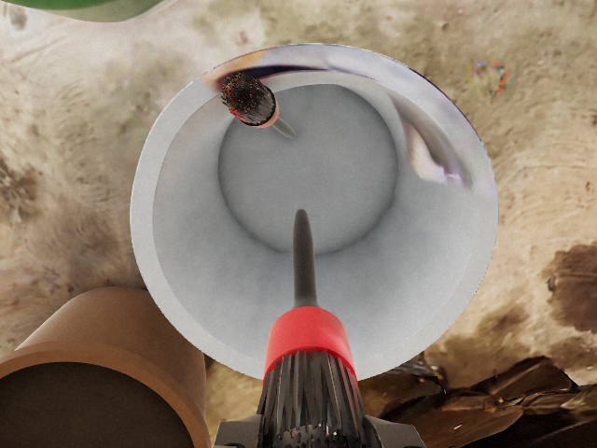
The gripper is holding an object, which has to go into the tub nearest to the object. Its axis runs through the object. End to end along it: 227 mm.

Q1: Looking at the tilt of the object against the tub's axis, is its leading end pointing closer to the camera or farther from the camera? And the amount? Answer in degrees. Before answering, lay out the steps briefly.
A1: If it were straight, the object would be seen about 19° from end-on
It's seen about 20° from end-on
Its rear end leans 20 - 19 = 1° farther from the camera, so its leading end points closer to the camera
Answer: closer, 1°
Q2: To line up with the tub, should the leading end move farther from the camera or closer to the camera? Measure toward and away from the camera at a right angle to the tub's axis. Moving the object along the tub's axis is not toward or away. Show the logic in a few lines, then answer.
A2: Leading end at (301, 212), tub at (315, 226)
Gap along the axis ≈ 31.9 mm
Pushed straight in, it lands at (300, 195)
Its miss has a component of 32.6 px closer to the camera
Scale that way ≈ 1.52 px/mm
Offset = 32.6 / 1.52 = 21.4 mm
Answer: farther
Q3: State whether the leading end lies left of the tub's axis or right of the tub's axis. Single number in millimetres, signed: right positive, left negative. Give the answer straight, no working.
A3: -7.6
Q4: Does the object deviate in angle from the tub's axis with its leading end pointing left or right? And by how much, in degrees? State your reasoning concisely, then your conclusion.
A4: Leading end at (301, 212)
50 mm back along its center line: (303, 246)
If it were straight, that would be at (303, 243)
The difference has a component of 0.4 px left
At about 1.97 px/mm, that's 0.4 / 1.97 = 0.2 mm
Its rear end leans asin(0.2 / 50) = 0° that way
Answer: 0°
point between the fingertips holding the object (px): (311, 419)
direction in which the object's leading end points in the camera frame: [-0.02, -0.36, 0.93]
